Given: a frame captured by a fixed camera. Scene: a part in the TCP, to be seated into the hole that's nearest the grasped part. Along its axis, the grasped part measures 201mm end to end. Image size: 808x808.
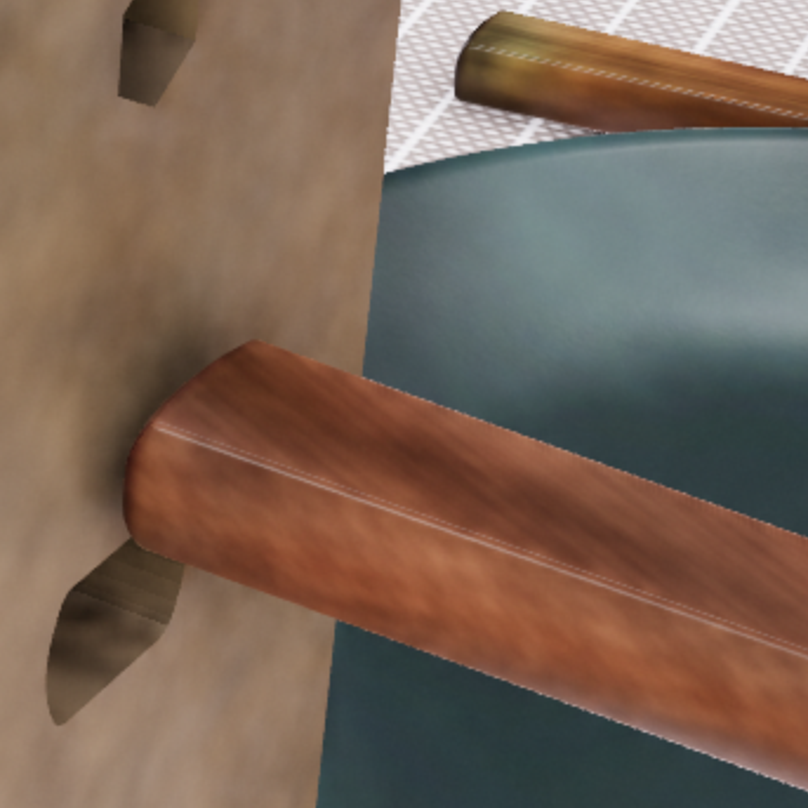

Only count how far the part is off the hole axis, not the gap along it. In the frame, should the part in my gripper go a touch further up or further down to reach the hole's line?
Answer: down

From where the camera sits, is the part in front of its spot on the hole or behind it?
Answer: in front

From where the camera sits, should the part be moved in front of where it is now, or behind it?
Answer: behind
